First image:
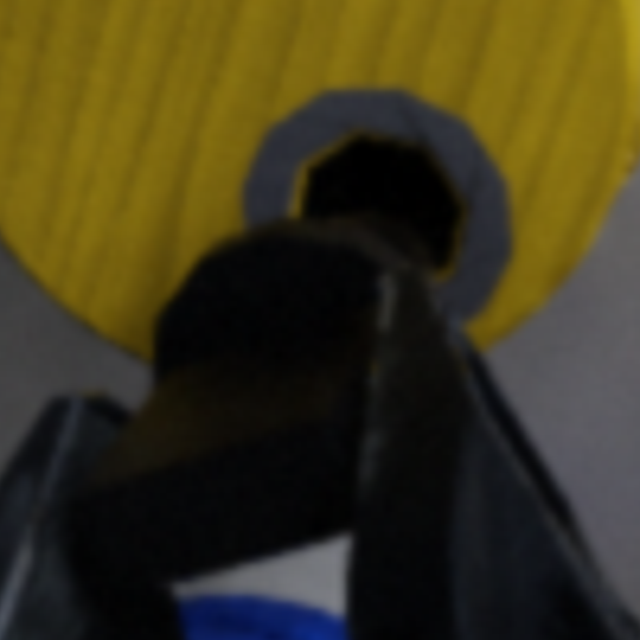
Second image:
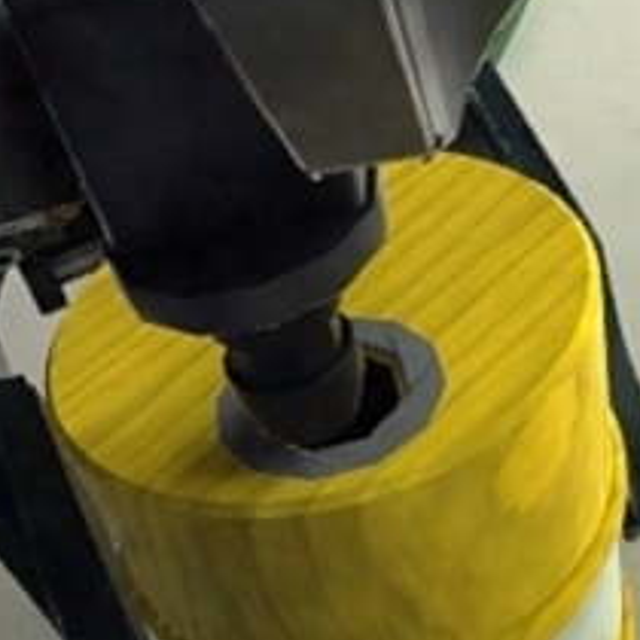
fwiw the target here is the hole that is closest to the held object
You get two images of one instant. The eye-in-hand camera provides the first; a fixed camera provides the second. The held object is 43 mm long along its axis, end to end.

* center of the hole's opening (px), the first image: (375, 221)
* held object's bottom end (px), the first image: (374, 269)
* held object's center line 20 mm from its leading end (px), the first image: (311, 368)
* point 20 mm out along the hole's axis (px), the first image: (312, 308)
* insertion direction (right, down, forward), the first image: [0.31, -0.30, 0.90]
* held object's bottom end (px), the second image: (309, 408)
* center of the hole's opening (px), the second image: (328, 392)
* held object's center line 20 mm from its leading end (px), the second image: (249, 234)
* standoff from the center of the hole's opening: 1 mm
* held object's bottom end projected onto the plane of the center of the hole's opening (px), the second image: (312, 419)
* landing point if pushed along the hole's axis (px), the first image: (378, 263)
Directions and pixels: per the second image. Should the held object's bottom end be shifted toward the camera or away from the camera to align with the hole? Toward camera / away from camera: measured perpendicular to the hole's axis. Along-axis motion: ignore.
away
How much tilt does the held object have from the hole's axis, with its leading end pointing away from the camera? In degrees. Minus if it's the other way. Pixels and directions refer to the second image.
+1
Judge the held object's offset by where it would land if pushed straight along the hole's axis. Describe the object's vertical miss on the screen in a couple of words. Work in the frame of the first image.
Too far down
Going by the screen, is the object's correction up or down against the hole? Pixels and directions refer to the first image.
The correction is up on the screen.
